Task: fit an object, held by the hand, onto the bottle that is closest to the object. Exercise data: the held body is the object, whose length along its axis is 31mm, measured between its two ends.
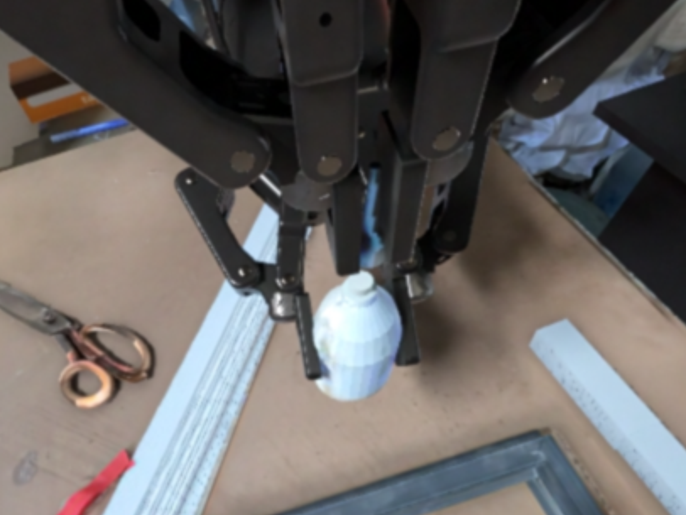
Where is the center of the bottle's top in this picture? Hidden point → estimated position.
(360, 280)
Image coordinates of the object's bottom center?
(367, 251)
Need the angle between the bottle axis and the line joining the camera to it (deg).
38°
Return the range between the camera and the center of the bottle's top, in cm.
17.1 cm
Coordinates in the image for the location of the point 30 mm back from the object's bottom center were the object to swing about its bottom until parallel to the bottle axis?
(377, 172)
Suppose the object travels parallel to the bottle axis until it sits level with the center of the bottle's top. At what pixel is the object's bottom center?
(362, 297)
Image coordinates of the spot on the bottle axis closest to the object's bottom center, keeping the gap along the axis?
(365, 233)
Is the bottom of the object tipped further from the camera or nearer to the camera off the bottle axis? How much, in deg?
nearer, 1°
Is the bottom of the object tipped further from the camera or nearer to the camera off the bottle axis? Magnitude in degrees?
nearer, 1°
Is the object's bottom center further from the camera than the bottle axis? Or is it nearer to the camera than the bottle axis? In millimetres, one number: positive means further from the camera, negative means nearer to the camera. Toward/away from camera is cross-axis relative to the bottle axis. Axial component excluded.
-8
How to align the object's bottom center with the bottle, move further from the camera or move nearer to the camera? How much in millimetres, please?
further, 8 mm
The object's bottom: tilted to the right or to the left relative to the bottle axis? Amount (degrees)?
right, 1°
